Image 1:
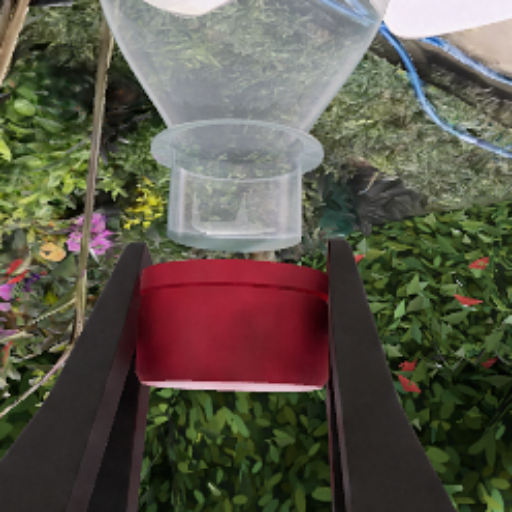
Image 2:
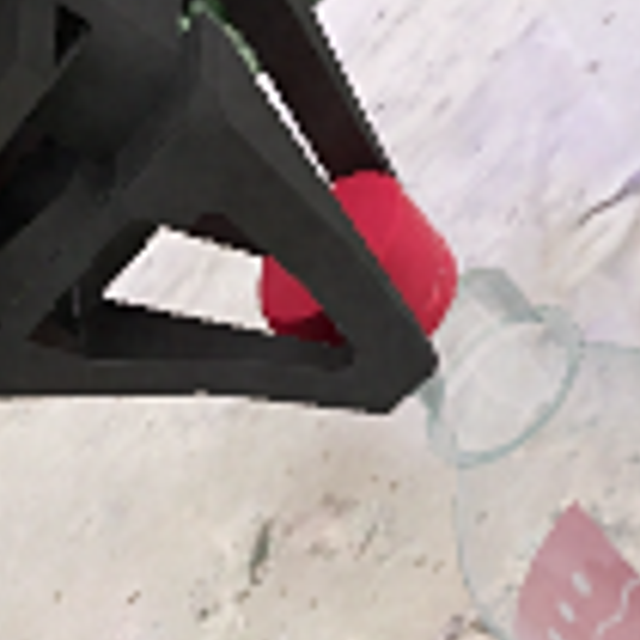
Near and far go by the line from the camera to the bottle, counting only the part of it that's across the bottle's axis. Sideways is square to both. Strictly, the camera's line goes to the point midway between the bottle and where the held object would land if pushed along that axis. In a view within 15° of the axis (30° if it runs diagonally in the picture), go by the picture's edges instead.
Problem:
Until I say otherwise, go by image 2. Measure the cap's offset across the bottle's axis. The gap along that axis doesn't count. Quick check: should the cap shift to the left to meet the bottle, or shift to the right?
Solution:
It should shift to the right.

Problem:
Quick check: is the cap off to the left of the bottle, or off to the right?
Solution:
It's off to the left.

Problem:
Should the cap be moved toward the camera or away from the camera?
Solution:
toward the camera
